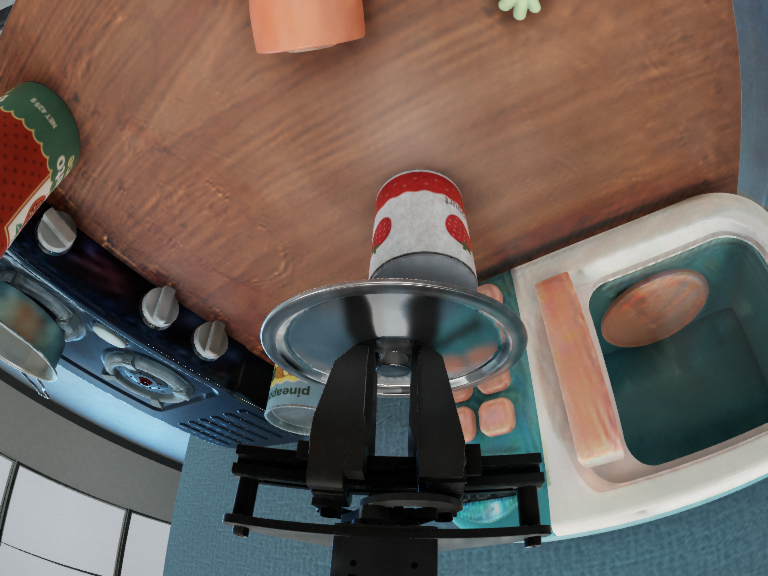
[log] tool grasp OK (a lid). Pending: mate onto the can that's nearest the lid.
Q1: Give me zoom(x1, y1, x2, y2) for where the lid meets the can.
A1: zoom(230, 180, 540, 490)
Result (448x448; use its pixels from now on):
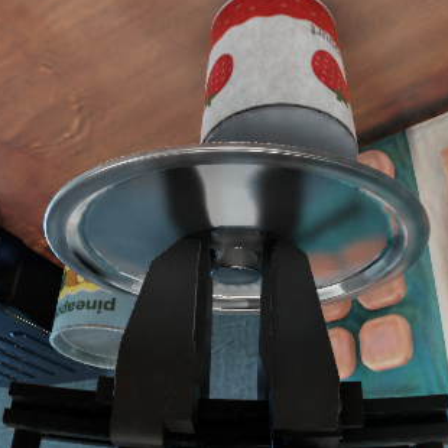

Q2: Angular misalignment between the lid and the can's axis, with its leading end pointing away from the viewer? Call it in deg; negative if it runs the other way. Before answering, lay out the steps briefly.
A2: Leading end at (236, 243)
10 mm back along its center line: (236, 278)
If it were straight, that would be at (236, 276)
The difference has a component of 2.0 px away from the viewer
At about 1.84 px/mm, that's 2.0 / 1.84 = 1.1 mm
Its tail end leans asin(1.1 / 10) = 6° that way, so its leading end points toward the viewer
=> -6

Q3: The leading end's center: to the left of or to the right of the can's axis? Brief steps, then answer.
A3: Leading end at (236, 243), can at (279, 167)
Gap along the axis ≈ 22.6 mm
Pushed straight on, it lands at (238, 175)
Its miss has a component of 40.8 px to the left
Scale that way ≈ 3.54 px/mm
Offset = 40.8 / 3.54 = 11.5 mm
=> Left

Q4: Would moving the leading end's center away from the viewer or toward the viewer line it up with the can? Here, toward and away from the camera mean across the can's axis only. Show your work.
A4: Leading end at (236, 243), can at (279, 167)
Gap along the axis ≈ 22.6 mm
Pushed straight on, it lands at (238, 175)
Its miss has a component of 7.8 px away from the viewer
Scale that way ≈ 2.21 px/mm
Offset = 7.8 / 2.21 = 3.5 mm
=> Toward

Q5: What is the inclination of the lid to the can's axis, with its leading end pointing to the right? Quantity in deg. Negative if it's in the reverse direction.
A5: 0

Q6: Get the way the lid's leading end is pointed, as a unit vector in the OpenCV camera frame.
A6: [0.03, -0.83, 0.56]

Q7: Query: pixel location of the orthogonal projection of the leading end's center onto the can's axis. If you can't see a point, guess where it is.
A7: (281, 235)
